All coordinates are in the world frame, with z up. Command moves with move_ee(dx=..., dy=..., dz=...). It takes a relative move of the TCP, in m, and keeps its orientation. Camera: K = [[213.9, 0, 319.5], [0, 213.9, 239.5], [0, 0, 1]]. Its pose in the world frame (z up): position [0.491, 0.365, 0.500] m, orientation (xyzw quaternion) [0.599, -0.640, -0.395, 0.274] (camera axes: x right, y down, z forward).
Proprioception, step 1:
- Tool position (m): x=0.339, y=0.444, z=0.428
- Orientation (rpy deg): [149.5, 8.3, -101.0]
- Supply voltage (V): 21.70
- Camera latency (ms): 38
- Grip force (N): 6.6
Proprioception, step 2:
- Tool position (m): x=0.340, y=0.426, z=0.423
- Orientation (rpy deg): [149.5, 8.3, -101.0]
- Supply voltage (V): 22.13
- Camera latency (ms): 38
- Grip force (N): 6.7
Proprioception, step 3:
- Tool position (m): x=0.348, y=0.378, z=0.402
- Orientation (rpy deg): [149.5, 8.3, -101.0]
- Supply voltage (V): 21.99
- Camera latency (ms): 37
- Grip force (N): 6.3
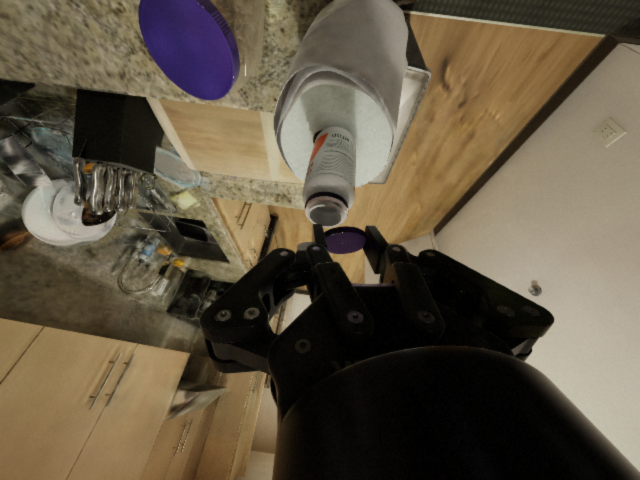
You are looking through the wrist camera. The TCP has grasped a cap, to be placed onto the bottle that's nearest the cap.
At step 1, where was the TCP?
x=0.339, y=0.444, z=0.428
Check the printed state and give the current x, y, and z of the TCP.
x=0.348, y=0.378, z=0.402
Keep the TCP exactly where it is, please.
move_ee(dx=0.000, dy=0.000, dz=0.000)
